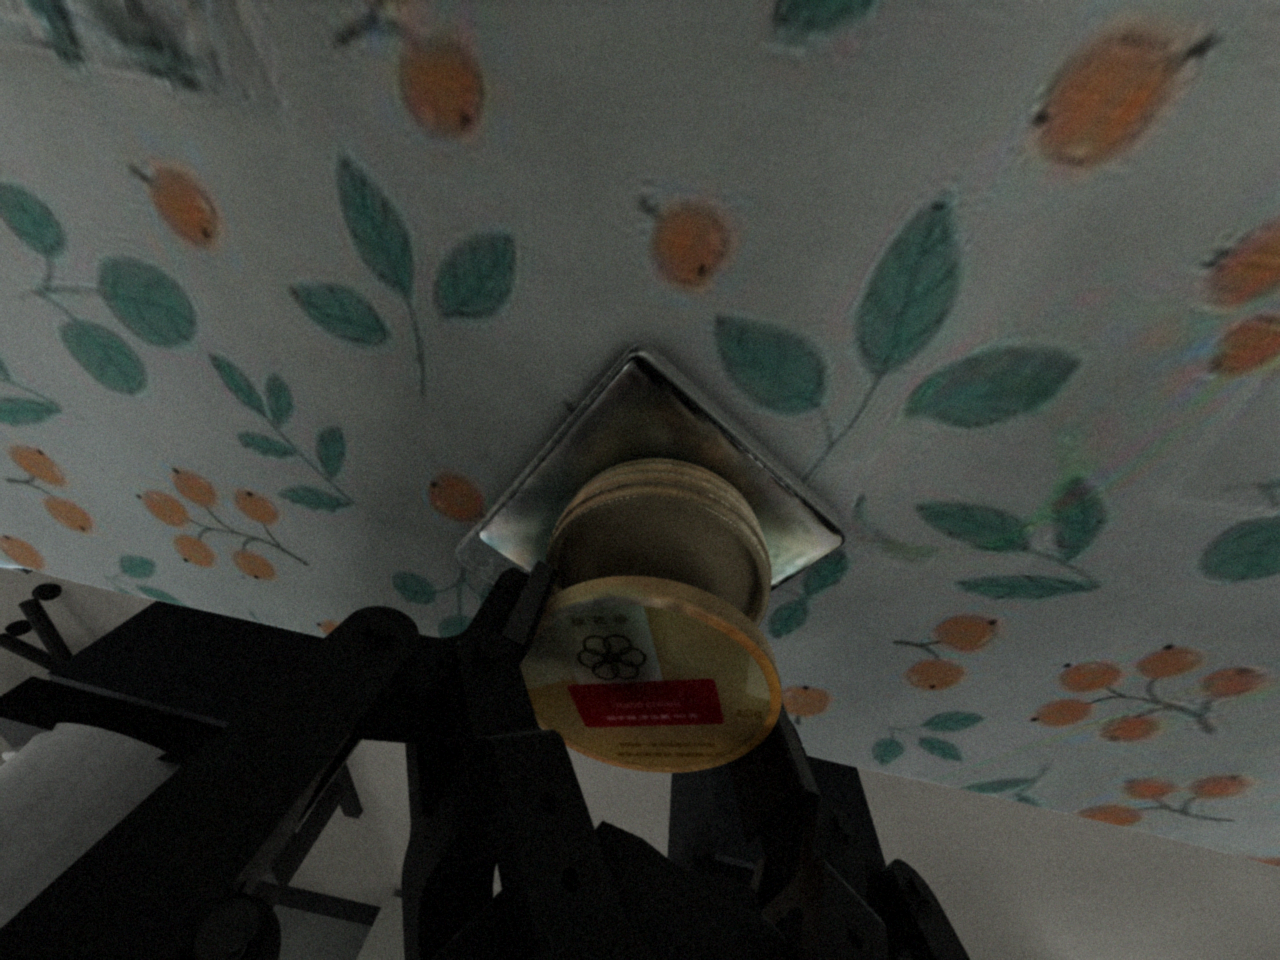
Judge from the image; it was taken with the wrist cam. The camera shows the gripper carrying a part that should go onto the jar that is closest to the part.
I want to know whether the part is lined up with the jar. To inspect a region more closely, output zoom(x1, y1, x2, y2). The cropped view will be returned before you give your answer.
zoom(410, 320, 840, 750)
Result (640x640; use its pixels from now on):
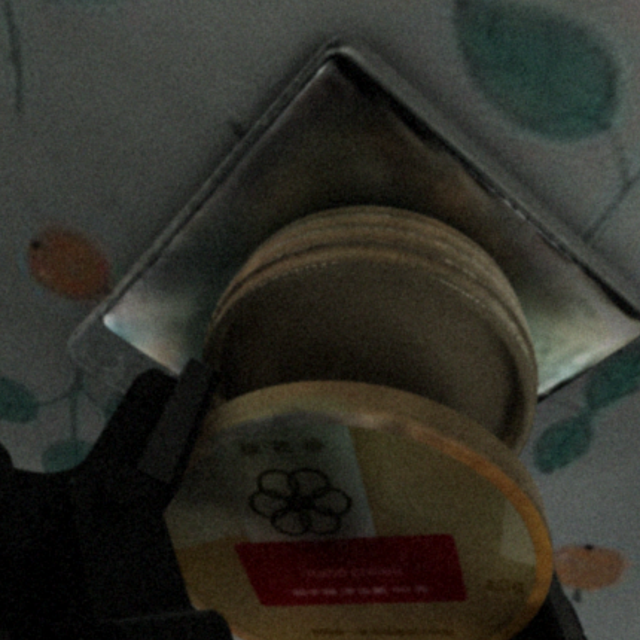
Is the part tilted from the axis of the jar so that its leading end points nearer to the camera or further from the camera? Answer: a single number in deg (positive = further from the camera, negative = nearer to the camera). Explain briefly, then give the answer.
Leading end at [349, 528]
10 mm back along its center line: [343, 576]
If it were straight, that would be at [343, 576]
The difference has a component of 0.3 px nearer to the camera
At about 3.36 px/mm, that's 0.3 / 3.36 = 0.1 mm
Its rear end leans asin(0.1 / 10) = 1° that way, so its leading end points further from the camera
Answer: 1
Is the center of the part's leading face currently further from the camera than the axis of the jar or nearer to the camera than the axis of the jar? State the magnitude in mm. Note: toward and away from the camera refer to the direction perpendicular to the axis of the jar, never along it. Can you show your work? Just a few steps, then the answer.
Leading end at [349, 528], jar at [363, 405]
Gap along the axis ≈ 20.6 mm
Pushed straight on, it lands at [359, 446]
Its miss has a component of 41.5 px further from the camera
Scale that way ≈ 3.33 px/mm
Offset = 41.5 / 3.33 = 12.5 mm
Answer: further, 12.5 mm
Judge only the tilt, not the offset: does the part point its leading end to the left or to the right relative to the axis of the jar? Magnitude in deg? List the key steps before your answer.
Leading end at [349, 528]
10 mm back along its center line: [343, 576]
If it were straight, that would be at [343, 576]
The difference has a component of 0.1 px to the left
At about 5.54 px/mm, that's 0.1 / 5.54 = 0.0 mm
Its rear end leans asin(0.0 / 10) = 0° that way
Answer: 0 degrees
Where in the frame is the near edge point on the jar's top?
[381, 261]
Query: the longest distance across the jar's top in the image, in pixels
338 px
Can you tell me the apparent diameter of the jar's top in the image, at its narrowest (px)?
253 px
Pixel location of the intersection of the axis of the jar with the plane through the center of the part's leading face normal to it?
[353, 484]
